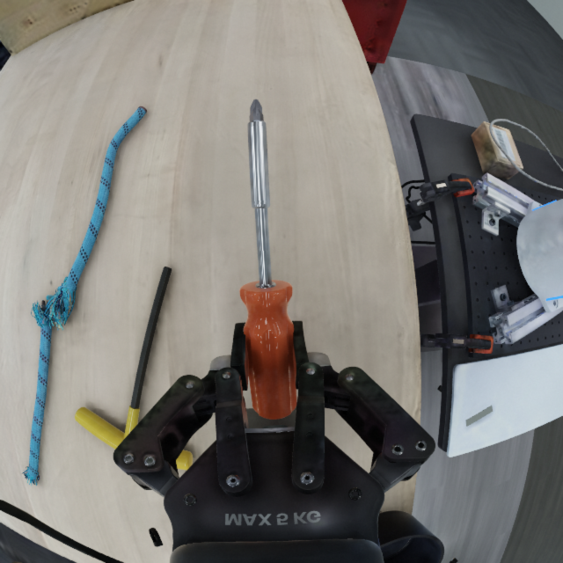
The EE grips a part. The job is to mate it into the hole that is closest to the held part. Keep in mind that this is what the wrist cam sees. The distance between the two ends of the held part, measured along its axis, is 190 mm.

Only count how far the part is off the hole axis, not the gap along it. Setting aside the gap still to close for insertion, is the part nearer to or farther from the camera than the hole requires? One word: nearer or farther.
farther
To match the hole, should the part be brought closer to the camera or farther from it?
Closer
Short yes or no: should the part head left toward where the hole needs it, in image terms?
Yes
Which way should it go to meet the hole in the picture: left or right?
Left
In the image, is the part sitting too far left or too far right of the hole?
Right
